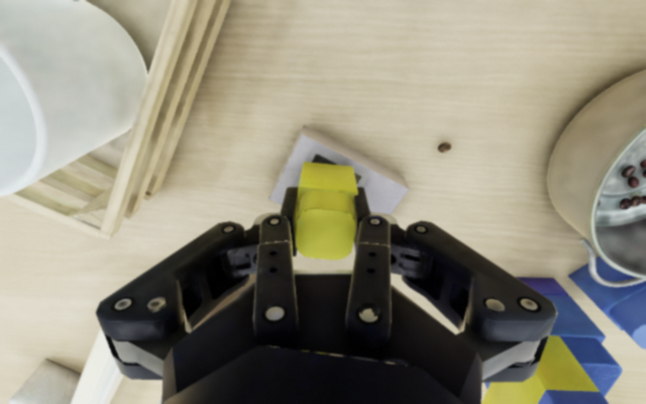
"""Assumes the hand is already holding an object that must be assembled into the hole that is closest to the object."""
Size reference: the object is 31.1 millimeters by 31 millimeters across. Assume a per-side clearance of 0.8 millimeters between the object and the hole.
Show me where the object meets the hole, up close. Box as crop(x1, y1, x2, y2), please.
crop(260, 130, 400, 270)
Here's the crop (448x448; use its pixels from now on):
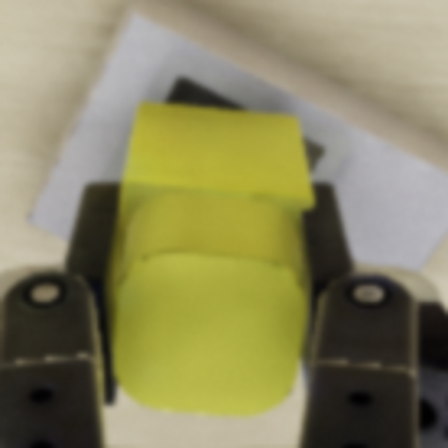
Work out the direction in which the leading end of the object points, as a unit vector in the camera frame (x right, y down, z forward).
[0.01, -0.44, 0.90]
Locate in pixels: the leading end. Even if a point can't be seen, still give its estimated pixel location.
(211, 182)
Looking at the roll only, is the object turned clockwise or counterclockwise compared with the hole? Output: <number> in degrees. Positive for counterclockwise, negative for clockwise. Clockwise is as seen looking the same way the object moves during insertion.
22
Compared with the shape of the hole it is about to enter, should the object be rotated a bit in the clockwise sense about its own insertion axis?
Yes
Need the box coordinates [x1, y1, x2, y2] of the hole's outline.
[105, 74, 327, 275]
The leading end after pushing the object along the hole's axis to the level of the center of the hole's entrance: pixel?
(211, 179)
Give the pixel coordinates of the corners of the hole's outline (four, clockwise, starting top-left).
(179, 74), (327, 148), (246, 275), (105, 209)
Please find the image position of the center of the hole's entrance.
(214, 179)
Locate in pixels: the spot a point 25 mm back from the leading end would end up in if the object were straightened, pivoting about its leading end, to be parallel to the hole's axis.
(210, 242)
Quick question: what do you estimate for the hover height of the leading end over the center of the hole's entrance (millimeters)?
1.5 mm
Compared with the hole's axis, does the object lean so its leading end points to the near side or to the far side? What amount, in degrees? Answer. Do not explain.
far side, 2°
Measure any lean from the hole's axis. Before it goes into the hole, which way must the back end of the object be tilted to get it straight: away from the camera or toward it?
The back end must be tilted 2° away from the camera.
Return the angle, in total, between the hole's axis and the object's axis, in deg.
2°
